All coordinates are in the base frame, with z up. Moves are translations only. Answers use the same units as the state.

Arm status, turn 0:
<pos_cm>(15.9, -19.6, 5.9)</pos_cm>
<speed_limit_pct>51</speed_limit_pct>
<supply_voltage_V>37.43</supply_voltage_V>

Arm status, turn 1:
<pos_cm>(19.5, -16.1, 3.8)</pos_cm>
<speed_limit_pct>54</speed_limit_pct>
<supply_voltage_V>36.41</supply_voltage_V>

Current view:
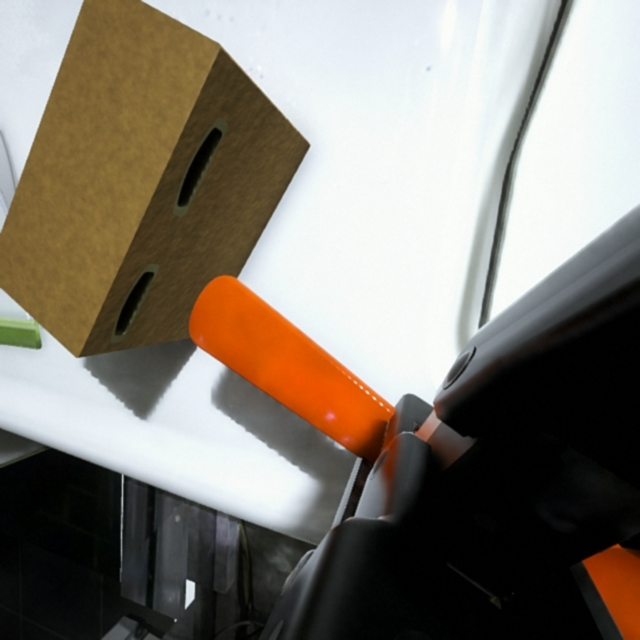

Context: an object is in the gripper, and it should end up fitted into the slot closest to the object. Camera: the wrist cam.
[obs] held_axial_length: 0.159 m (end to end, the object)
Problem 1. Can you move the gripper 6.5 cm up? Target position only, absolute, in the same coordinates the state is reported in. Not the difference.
(19.5, -16.1, 10.3)

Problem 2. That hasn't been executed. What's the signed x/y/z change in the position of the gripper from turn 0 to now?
(3.6, 3.5, -2.1)
